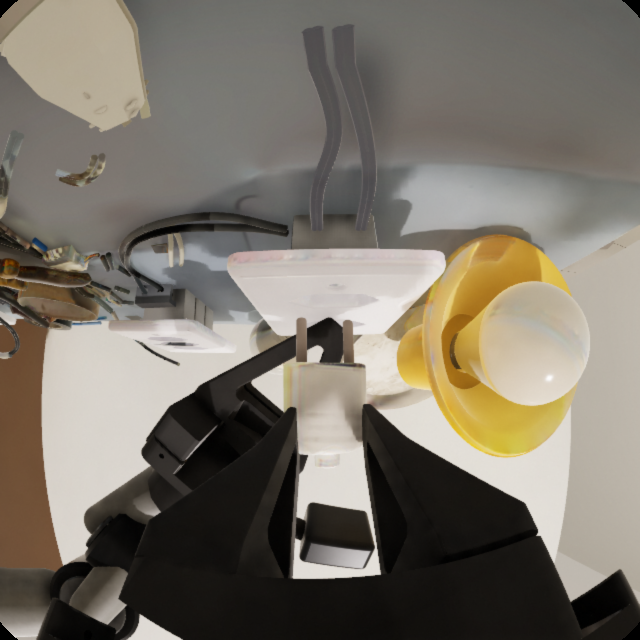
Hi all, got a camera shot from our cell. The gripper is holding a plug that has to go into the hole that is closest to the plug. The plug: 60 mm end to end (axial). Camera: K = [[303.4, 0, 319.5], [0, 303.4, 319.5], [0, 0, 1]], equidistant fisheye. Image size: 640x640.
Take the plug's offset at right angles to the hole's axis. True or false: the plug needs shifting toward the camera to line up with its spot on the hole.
False

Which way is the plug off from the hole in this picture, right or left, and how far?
Left, 4.5 mm
